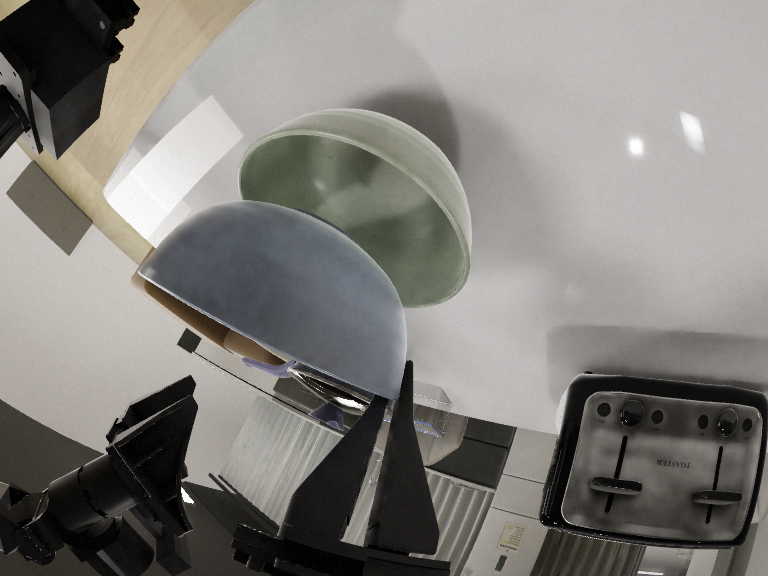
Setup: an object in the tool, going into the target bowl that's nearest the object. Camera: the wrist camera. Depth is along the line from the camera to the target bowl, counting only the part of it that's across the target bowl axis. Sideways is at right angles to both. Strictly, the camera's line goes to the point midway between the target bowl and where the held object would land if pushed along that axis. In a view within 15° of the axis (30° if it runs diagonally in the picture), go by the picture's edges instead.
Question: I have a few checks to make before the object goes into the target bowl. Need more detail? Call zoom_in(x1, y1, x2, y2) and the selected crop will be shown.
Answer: zoom_in(140, 50, 540, 450)
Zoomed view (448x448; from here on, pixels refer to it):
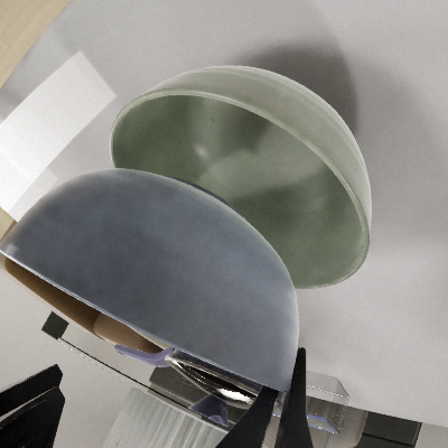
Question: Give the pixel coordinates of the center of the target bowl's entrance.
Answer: (227, 211)
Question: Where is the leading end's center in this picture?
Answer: (198, 209)
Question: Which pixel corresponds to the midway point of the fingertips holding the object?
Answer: (293, 353)
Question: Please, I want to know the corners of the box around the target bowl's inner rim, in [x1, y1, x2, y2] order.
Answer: [113, 95, 362, 287]
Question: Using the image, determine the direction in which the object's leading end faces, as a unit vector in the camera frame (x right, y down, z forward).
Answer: [0.39, -0.87, 0.30]
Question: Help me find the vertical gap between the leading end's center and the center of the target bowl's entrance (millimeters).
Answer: 6.2 mm
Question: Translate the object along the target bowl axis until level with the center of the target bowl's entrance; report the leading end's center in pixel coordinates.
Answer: (204, 199)
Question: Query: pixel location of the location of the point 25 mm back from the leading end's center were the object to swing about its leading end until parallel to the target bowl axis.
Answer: (171, 254)
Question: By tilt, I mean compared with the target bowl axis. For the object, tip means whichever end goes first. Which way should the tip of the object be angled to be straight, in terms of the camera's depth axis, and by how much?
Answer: Away from the camera, 8.2°
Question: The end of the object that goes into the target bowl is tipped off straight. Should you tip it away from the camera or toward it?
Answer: away
